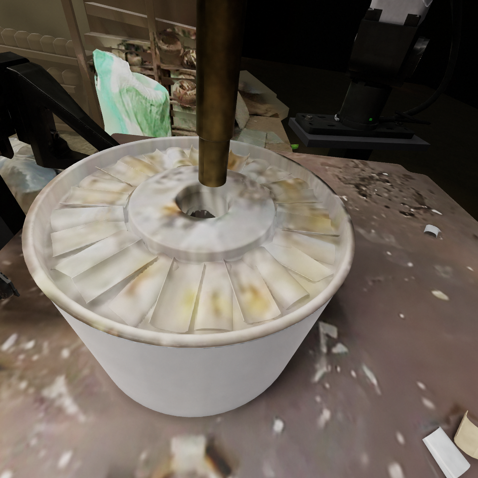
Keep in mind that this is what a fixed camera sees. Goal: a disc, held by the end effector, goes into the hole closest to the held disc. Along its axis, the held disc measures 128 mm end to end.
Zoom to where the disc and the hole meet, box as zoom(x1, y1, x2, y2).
zoom(120, 80, 290, 250)
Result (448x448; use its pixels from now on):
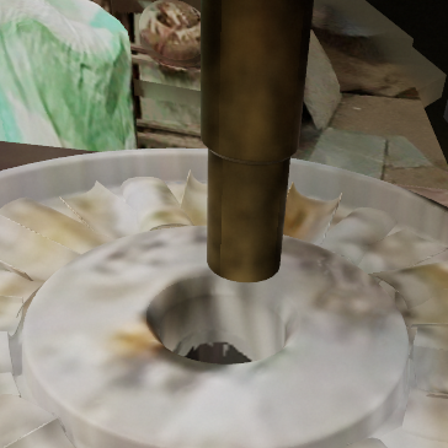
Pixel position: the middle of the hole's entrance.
[224, 315]
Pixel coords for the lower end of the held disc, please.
[243, 263]
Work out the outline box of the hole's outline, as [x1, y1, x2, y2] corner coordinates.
[148, 275, 297, 362]
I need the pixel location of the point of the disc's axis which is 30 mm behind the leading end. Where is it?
[252, 86]
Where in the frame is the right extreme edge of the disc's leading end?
[279, 266]
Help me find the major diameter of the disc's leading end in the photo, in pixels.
73 px
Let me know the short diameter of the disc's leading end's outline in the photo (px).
38 px
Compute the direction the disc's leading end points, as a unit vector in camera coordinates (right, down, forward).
[-0.12, 0.72, 0.69]
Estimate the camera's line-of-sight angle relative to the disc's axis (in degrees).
59.2°
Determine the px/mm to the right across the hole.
5.9
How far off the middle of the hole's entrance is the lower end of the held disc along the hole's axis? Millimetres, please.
3.3 mm
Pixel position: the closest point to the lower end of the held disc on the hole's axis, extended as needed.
[224, 299]
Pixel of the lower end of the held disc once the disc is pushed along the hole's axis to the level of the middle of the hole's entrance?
[242, 279]
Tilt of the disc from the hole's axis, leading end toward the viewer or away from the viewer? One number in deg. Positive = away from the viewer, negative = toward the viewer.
0.0
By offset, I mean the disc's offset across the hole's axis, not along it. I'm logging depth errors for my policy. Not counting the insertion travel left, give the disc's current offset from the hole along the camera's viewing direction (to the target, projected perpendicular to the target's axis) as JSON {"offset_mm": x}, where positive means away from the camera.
{"offset_mm": 11.7}
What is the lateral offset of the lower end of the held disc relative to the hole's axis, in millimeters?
12.1 mm
